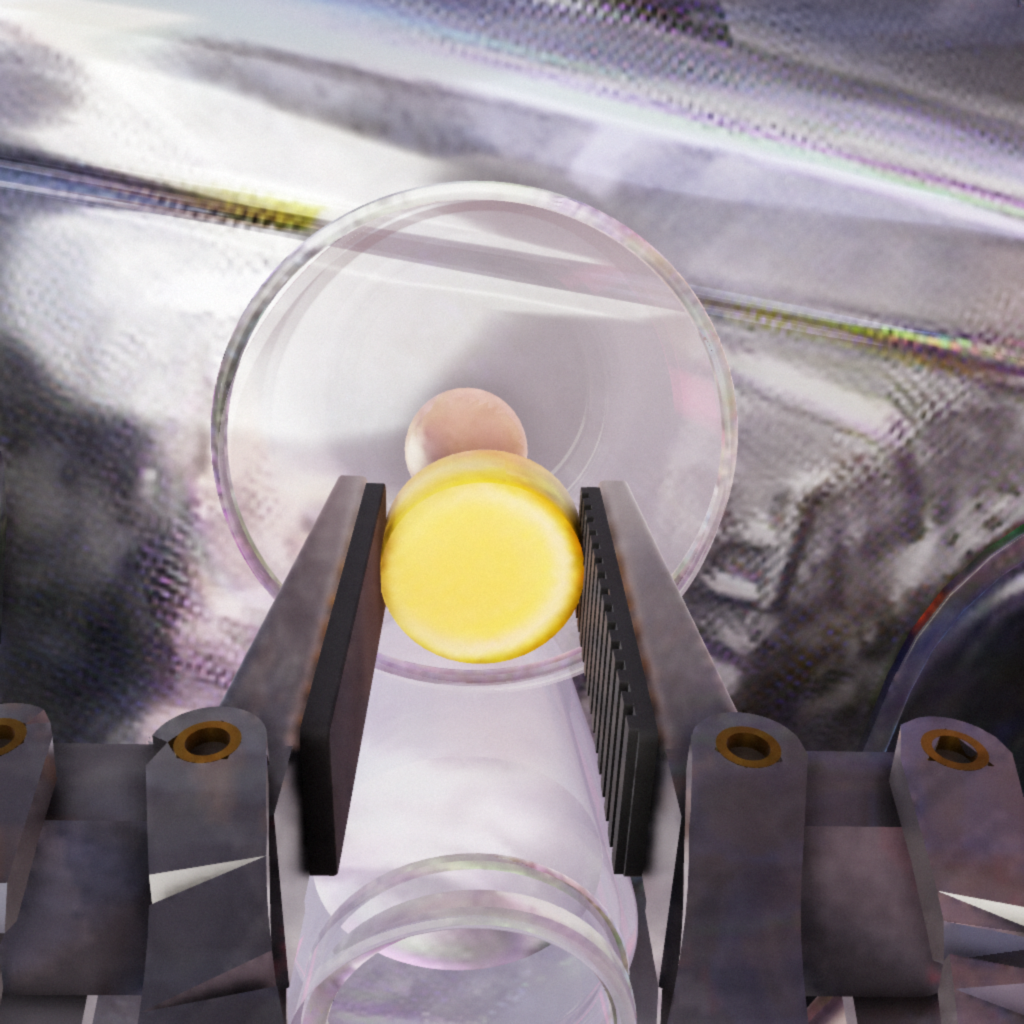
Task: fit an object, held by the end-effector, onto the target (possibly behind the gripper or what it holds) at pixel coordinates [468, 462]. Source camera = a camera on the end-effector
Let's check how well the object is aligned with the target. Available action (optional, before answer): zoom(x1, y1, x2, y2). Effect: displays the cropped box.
zoom(300, 310, 670, 680)
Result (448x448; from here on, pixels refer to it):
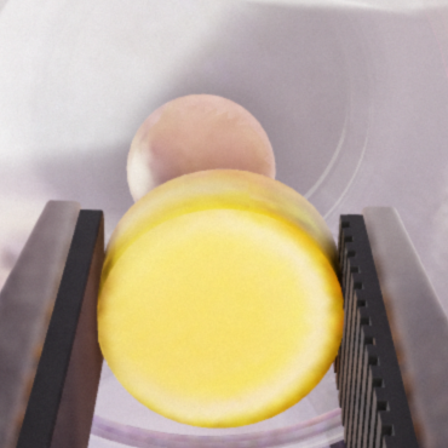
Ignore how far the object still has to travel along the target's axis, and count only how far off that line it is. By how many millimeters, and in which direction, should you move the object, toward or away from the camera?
2.5 mm toward the camera
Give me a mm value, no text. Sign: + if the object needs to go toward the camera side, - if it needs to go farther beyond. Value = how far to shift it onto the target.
2.5
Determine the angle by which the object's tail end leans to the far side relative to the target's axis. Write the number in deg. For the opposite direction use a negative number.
1
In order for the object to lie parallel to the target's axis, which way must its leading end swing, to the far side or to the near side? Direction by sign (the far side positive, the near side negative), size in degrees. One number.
1
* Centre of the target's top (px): (204, 184)
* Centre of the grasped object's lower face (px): (221, 275)
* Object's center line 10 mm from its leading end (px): (219, 307)
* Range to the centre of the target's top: 19.5 cm
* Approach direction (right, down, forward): [-0.06, -0.37, 0.93]
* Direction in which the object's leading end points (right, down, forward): [0.00, -0.38, 0.93]
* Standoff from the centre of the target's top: 31.7 mm
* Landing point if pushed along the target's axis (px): (214, 198)
